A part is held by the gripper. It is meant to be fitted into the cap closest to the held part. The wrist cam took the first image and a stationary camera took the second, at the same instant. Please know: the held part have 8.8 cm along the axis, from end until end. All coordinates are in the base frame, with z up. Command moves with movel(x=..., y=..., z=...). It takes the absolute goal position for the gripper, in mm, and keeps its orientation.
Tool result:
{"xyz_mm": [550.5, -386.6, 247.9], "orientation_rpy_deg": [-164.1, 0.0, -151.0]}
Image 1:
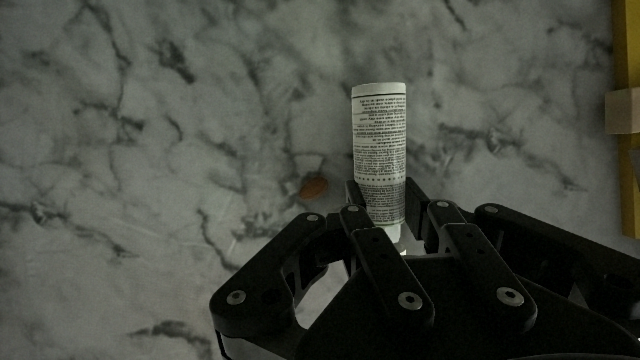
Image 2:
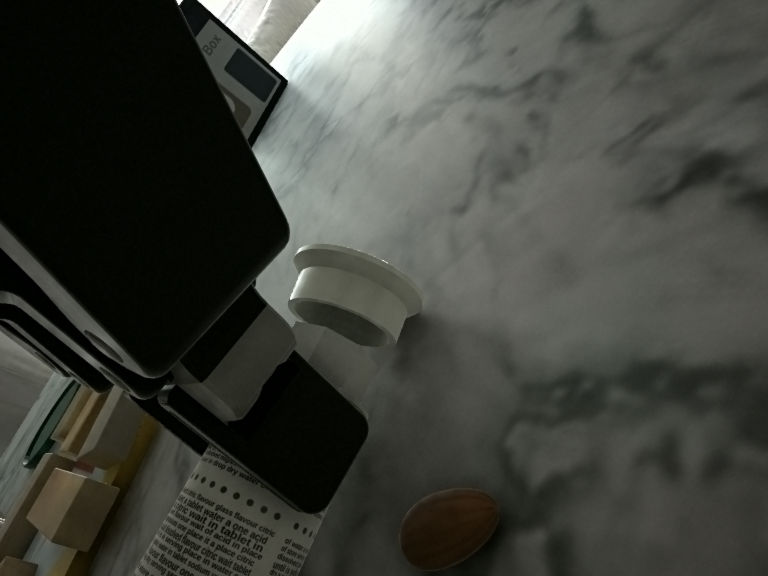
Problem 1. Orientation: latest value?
[-164.1, 0.0, -151.0]
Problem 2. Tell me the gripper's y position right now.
-386.6
